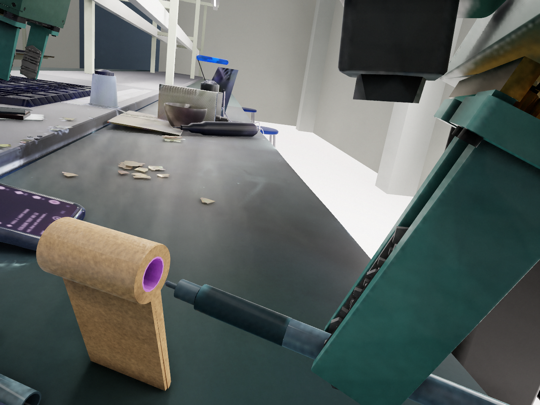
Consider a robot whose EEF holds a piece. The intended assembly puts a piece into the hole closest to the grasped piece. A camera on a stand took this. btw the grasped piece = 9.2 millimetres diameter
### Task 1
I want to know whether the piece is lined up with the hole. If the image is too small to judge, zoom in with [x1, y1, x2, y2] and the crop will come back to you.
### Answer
[110, 220, 250, 360]
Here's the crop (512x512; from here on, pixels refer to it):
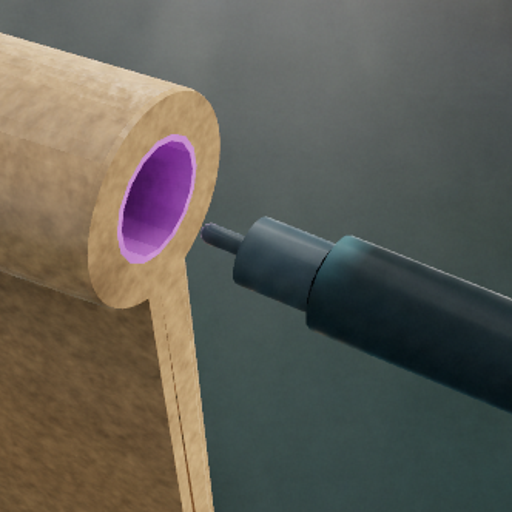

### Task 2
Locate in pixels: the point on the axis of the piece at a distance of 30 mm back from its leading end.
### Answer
[487, 346]

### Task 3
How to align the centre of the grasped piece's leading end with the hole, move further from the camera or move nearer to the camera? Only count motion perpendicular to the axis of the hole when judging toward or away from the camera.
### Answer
further

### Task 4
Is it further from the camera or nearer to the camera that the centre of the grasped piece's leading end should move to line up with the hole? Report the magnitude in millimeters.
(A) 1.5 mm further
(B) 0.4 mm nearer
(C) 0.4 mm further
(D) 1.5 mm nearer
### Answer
A

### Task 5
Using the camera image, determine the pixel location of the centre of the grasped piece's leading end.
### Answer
[202, 230]

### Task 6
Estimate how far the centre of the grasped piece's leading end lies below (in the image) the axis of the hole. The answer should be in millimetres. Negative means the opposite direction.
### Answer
1.5

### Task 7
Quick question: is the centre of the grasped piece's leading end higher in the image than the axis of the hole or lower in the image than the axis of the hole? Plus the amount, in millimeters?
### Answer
lower, 1.5 mm

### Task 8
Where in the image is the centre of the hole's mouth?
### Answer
[158, 198]

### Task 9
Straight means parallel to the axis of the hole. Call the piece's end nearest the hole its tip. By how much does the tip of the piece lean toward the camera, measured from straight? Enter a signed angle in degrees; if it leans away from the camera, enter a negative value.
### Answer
3°

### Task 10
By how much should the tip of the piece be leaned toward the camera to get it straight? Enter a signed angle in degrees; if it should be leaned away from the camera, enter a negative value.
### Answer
-3°

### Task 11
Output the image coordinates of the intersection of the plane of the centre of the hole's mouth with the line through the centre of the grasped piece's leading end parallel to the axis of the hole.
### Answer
[145, 211]

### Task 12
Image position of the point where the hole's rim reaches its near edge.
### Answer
[129, 189]

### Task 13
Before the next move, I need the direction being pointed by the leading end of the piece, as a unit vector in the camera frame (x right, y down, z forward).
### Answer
[-0.92, -0.30, 0.23]

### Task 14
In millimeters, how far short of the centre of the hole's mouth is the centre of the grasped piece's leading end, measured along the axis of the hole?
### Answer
6.3 mm

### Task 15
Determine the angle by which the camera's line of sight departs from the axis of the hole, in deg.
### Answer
62°
